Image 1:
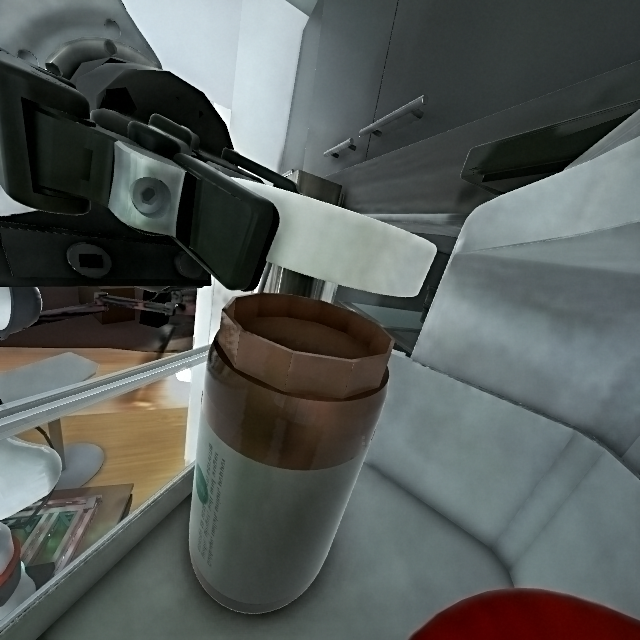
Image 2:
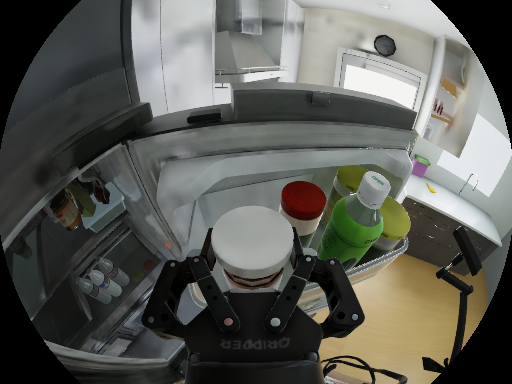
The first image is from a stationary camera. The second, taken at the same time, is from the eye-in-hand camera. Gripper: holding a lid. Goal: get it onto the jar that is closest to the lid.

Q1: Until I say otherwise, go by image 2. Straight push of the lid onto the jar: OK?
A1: No. Tilt the lid's rear end 4.4° to the near side, pivoting on its leading end. Shift the lid 2.6 mm to the far side. Then guide it straight on.
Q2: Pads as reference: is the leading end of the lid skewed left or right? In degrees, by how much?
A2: 0.0°
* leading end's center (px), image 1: (319, 259)
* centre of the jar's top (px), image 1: (312, 317)
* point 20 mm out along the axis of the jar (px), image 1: (324, 268)
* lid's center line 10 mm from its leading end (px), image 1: (327, 232)
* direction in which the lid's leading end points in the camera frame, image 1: [-0.29, 0.89, 0.35]
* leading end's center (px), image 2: (252, 243)
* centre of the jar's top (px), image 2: (252, 252)
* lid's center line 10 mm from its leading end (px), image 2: (252, 236)
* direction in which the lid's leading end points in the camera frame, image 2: [-0.01, 0.79, 0.61]
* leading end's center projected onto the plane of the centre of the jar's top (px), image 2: (253, 254)
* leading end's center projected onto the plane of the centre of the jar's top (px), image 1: (307, 315)
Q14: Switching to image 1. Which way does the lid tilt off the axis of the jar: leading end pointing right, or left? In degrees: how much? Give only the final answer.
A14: 3.3° left
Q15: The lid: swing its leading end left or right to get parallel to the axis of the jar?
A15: right
